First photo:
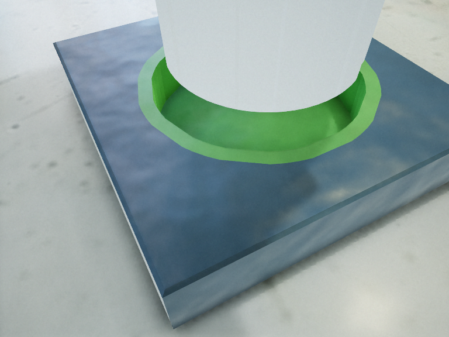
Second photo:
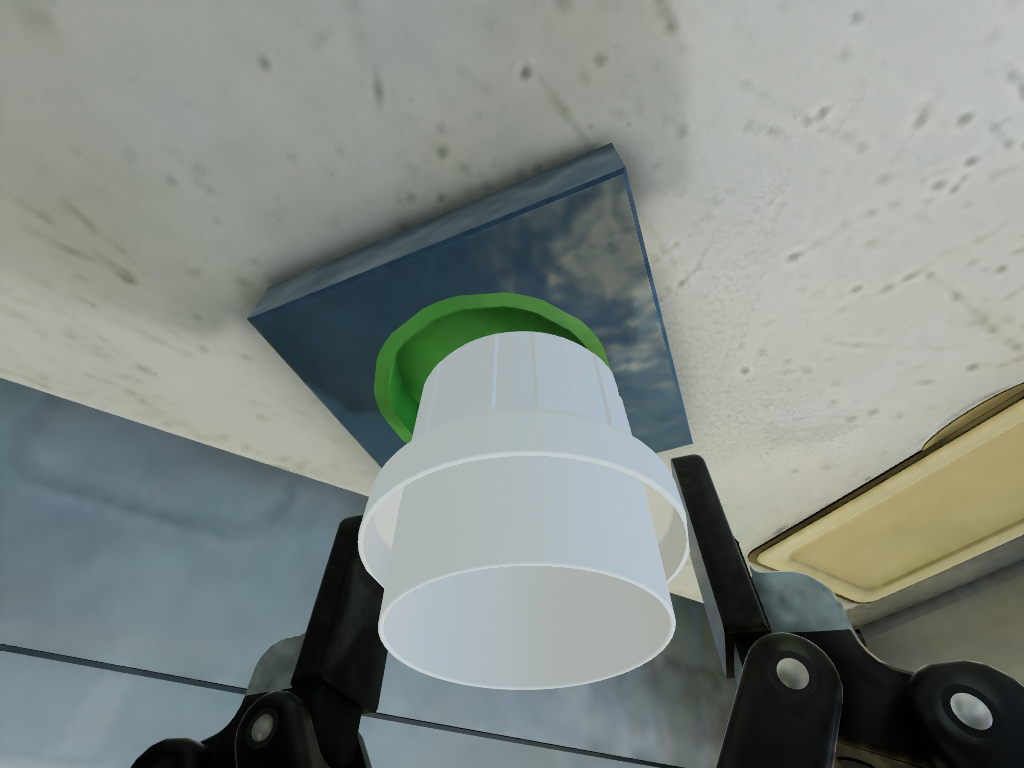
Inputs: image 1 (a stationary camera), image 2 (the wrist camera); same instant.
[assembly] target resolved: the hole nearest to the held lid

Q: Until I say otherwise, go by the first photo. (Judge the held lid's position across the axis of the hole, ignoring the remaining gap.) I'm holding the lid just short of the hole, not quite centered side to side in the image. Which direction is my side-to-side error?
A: Rightward.
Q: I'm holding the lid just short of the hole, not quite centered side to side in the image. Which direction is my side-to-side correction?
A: Leftward.
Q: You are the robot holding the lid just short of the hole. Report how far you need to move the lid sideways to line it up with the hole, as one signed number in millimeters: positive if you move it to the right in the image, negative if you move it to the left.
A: -1 mm
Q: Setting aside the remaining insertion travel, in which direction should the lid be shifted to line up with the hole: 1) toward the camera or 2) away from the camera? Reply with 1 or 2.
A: 1
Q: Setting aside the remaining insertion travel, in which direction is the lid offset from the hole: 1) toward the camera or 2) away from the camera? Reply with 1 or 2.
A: 2
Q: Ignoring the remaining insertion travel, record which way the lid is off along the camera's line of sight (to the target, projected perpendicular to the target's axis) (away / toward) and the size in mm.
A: Away, 8 mm
